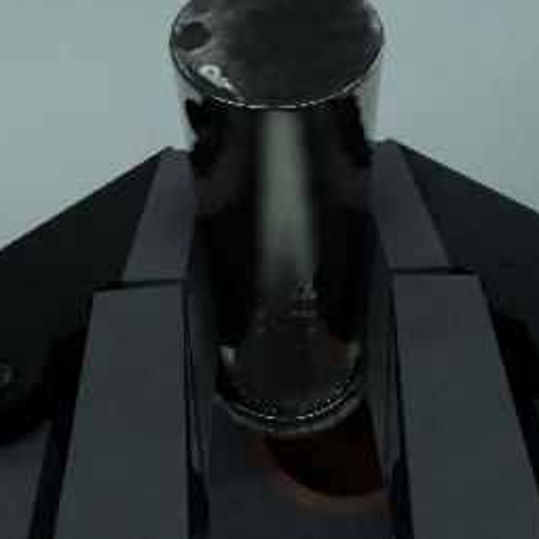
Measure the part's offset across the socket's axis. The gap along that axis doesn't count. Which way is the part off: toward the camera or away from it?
Away from the camera, 2 mm.
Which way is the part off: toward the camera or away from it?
Away from the camera, 2 mm.
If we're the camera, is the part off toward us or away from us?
away from us
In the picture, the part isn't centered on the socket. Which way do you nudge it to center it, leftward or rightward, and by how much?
Rightward, 9 mm
